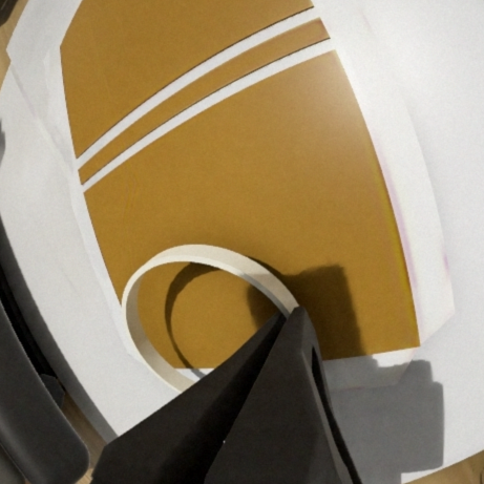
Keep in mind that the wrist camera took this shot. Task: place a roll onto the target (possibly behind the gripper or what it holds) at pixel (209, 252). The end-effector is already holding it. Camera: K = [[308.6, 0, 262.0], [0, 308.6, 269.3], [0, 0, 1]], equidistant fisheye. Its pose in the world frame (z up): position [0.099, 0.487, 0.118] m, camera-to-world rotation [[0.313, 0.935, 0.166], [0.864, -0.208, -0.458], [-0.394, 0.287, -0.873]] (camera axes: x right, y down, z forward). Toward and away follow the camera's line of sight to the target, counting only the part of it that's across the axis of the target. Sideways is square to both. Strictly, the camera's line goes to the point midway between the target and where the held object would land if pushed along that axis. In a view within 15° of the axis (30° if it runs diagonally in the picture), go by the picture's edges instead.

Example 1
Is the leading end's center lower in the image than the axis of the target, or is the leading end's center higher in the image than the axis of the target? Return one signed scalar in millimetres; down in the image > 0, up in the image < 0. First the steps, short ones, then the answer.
Leading end at (213, 333), target at (209, 252)
Gap along the axis ≈ 13.5 mm
Pushed straight on, it lands at (228, 319)
Its miss has a component of 67.7 px down in the image
Scale that way ≈ 2.24 px/mm
Offset = 67.7 / 2.24 = 30.2 mm
Answer: 30.2
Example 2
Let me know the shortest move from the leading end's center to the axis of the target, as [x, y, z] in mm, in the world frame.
[-32.4, 2.9, 0.0]
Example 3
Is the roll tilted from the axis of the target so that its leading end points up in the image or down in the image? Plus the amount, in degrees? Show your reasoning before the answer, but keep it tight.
Leading end at (213, 333)
10 mm back along its center line: (204, 348)
If it were straight, that would be at (200, 344)
The difference has a component of 5.4 px down in the image
At about 2.47 px/mm, that's 5.4 / 2.47 = 2.2 mm
Its tail end leans asin(2.2 / 10) = 13° that way, so its leading end points up in the image
Answer: 13 degrees up
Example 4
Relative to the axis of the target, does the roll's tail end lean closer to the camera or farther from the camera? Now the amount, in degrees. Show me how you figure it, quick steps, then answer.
Leading end at (213, 333)
10 mm back along its center line: (204, 348)
If it were straight, that would be at (200, 344)
The difference has a component of 0.6 px closer to the camera
At about 1.72 px/mm, that's 0.6 / 1.72 = 0.3 mm
Its tail end leans asin(0.3 / 10) = 2° that way, so its leading end points farther from the camera
Answer: 2 degrees closer
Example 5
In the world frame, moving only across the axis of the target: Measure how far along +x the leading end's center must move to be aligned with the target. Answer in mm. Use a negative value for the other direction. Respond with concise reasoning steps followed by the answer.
Move down in the image ≈ -30.2 mm, along [0.96, 0.28, 0.00]
Move farther from the camera ≈ -11.9 mm, along [0.28, -0.96, 0.00]
x: -30.2 × 0.96 + -11.9 × 0.28 = -32.3 mm
Answer: -32.3
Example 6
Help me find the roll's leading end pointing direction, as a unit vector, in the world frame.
[-0.20, -0.09, -0.97]
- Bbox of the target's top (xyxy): [80, 47, 422, 370]
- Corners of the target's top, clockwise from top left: (80, 192), (335, 47), (422, 348), (147, 370)
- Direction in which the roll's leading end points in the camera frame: [0.24, -0.45, 0.86]
